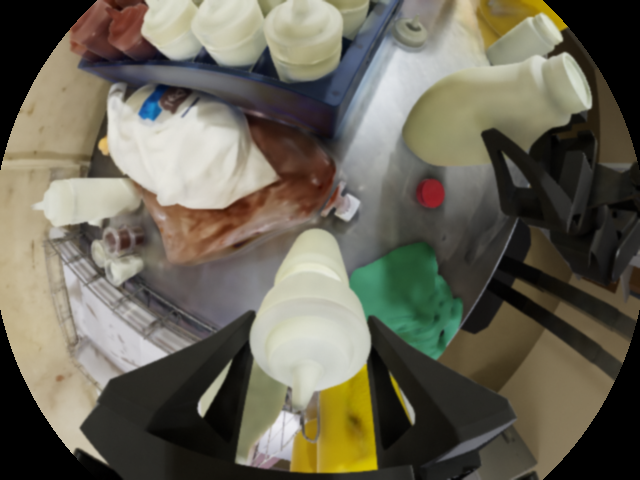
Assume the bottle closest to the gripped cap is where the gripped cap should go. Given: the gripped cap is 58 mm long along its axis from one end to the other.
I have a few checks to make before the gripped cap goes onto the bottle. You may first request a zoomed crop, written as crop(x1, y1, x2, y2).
crop(210, 180, 460, 430)
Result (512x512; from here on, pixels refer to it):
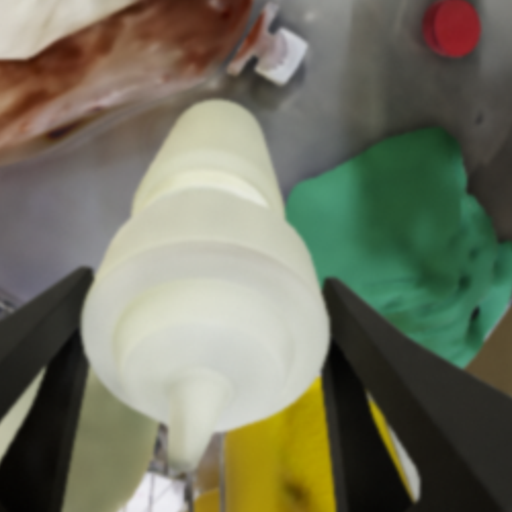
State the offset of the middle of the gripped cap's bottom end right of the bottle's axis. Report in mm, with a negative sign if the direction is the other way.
2.2
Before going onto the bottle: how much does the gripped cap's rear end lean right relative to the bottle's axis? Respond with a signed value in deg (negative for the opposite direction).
0
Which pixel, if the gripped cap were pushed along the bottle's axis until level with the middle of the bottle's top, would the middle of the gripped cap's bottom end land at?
(212, 237)
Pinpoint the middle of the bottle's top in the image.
(203, 257)
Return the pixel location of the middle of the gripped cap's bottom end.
(208, 291)
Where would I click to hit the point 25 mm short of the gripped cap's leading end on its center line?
(203, 354)
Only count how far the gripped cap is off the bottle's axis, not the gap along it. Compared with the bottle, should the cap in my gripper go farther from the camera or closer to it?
It should go farther from the camera.
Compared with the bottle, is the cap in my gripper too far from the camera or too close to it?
It's too close to the camera.
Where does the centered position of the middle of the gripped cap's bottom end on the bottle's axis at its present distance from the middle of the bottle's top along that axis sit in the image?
(197, 314)
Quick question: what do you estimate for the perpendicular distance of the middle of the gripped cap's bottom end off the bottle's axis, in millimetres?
7.8
